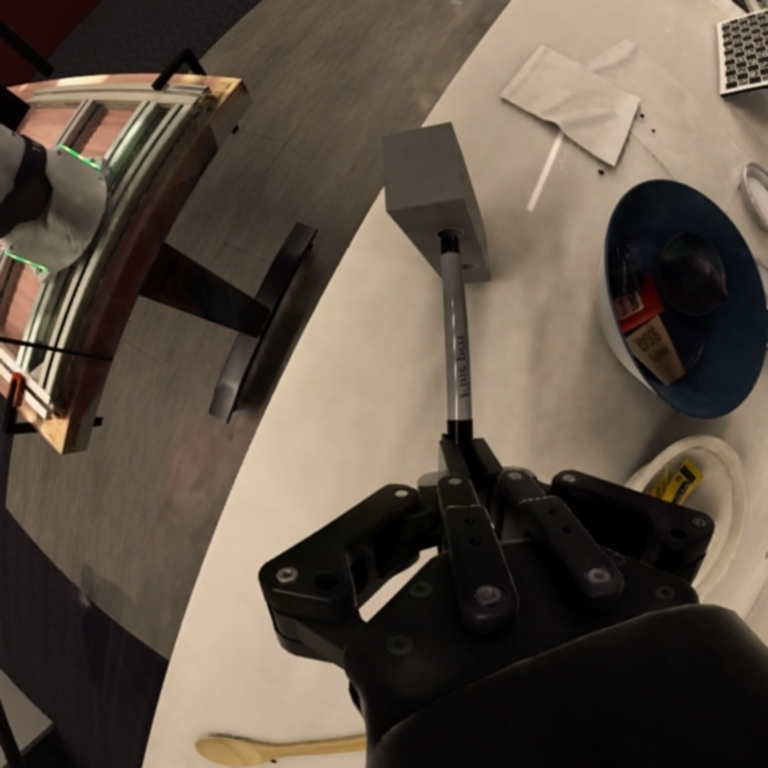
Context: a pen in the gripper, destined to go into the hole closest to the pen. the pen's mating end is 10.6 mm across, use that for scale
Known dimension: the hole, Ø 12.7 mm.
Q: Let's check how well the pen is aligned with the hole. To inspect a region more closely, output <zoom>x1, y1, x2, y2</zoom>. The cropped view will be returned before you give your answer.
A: <zoom>400, 210, 510, 320</zoom>
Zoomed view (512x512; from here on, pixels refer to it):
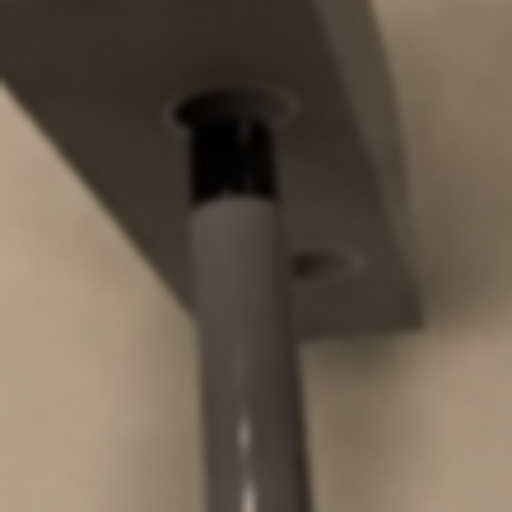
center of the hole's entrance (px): (231,111)
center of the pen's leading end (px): (230,130)
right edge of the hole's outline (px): (291,106)
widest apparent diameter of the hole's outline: 120 px
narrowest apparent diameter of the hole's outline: 47 px
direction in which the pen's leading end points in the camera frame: [-0.03, -1.00, 0.03]
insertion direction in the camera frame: [-0.05, -1.00, 0.02]
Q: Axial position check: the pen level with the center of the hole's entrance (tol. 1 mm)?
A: no
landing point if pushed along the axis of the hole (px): (227,102)
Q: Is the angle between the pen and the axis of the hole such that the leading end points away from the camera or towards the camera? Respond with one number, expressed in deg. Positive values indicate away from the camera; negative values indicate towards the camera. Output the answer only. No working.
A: 0
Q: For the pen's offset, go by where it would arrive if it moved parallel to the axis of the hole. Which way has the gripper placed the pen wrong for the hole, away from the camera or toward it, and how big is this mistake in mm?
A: Toward the camera, 2 mm.
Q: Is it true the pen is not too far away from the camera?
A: Yes
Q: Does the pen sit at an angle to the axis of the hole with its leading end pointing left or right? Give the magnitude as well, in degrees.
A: right, 1 degree
